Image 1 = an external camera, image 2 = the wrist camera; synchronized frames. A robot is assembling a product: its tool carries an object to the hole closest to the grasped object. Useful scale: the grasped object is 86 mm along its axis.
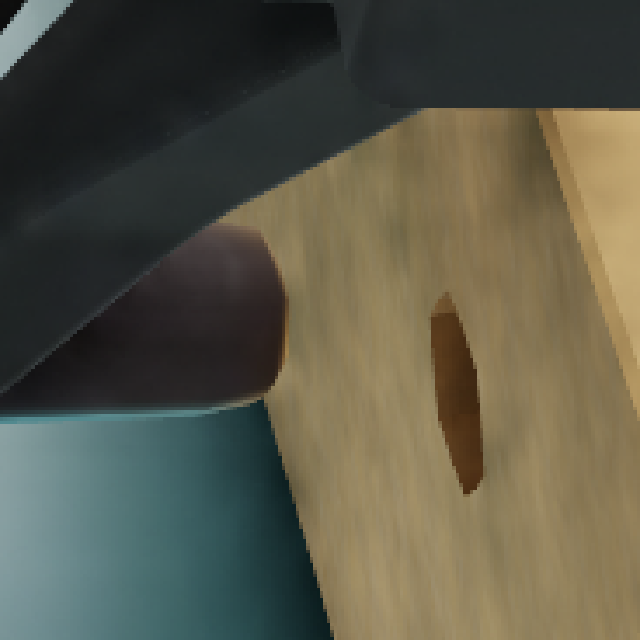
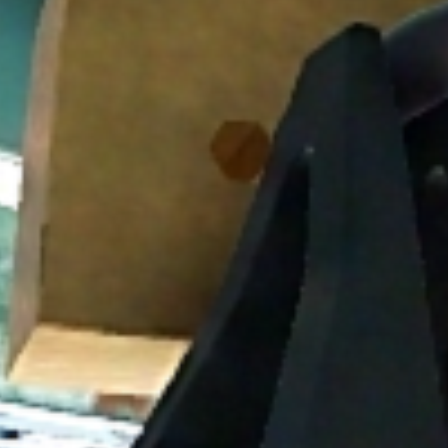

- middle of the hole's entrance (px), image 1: [456, 394]
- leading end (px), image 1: [274, 315]
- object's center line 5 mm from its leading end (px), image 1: [178, 319]
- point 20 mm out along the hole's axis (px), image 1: [69, 453]
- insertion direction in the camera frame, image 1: [0.96, -0.14, 0.25]
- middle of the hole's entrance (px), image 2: [243, 150]
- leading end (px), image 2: [299, 141]
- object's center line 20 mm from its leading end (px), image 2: [357, 103]
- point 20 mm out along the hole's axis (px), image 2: [287, 97]
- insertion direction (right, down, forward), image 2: [-0.38, 0.50, 0.78]
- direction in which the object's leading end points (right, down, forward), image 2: [-0.41, 0.38, 0.83]
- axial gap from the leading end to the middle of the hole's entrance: 8.1 mm
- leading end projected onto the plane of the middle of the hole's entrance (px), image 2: [281, 160]
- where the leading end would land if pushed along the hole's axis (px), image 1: [429, 292]
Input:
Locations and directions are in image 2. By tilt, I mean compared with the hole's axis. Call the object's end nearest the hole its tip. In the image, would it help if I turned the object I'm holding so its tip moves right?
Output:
Yes
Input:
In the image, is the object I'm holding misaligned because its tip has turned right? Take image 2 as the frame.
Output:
No
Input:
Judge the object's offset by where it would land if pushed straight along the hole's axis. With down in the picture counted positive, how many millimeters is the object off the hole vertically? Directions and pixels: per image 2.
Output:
0.6 mm
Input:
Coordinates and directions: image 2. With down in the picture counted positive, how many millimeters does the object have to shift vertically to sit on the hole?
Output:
-0.6 mm
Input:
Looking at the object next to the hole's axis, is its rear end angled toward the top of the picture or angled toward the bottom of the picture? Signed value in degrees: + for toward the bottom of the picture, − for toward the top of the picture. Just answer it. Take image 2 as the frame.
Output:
7
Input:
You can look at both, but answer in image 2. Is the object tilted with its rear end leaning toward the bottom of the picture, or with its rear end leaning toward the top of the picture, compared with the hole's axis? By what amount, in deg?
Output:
7° down
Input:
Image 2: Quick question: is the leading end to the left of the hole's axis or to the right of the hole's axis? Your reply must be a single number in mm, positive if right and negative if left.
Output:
6.0
